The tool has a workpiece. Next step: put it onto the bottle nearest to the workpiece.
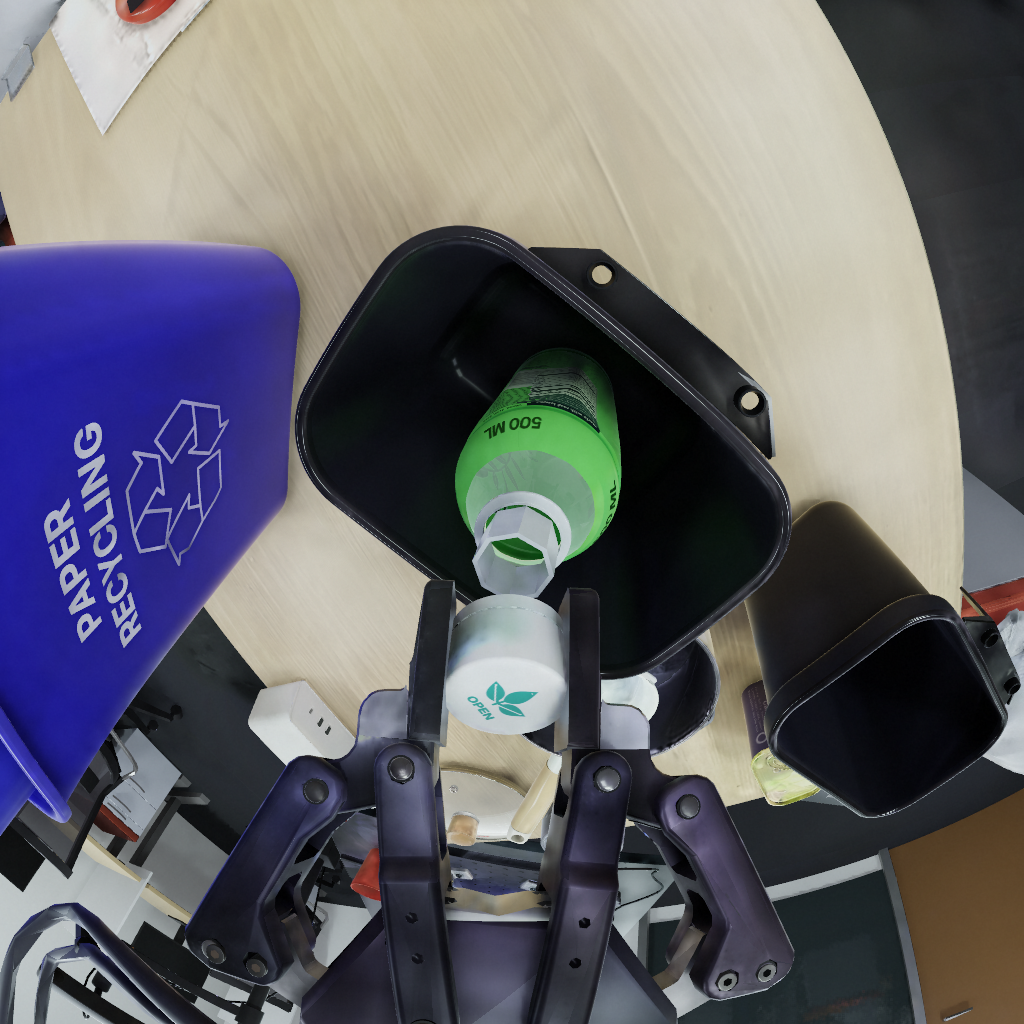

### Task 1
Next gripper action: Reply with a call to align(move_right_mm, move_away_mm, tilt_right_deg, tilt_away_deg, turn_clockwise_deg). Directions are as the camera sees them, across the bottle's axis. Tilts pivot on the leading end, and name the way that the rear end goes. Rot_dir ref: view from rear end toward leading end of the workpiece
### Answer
align(-3.6, -2.2, -9, -4, 0)
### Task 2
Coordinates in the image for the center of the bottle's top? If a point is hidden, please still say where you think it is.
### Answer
[512, 568]
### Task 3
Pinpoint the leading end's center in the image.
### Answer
[507, 636]
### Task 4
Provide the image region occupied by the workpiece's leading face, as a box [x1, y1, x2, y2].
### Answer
[450, 593, 565, 673]
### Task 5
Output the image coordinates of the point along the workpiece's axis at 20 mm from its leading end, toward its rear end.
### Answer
[506, 698]
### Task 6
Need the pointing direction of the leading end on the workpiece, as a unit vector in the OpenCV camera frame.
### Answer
[0.01, -0.54, 0.84]
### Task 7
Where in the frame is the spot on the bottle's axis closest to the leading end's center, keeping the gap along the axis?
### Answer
[495, 626]
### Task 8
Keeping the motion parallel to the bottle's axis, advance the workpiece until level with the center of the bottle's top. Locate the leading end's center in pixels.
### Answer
[523, 577]
